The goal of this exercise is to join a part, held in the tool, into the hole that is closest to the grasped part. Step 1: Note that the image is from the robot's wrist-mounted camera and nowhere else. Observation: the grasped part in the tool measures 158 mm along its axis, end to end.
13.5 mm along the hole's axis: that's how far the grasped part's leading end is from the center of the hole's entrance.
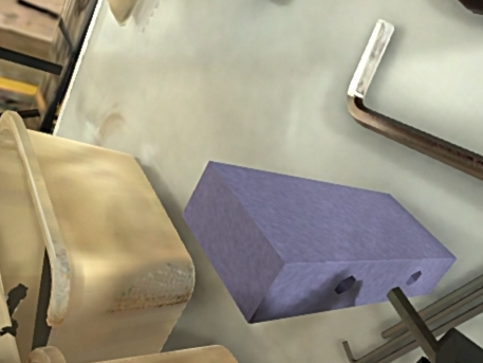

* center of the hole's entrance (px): [345, 285]
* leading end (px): [392, 291]
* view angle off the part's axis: 66°
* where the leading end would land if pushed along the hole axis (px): [364, 259]
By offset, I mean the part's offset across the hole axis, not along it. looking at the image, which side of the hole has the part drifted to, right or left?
right
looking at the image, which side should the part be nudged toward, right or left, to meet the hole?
left
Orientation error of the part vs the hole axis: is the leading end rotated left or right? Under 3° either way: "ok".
right
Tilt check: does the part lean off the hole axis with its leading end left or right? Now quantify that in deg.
6° right
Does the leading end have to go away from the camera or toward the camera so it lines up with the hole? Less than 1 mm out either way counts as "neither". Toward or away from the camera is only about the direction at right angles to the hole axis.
away
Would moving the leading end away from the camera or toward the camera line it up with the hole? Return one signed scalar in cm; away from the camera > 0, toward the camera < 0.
0.4
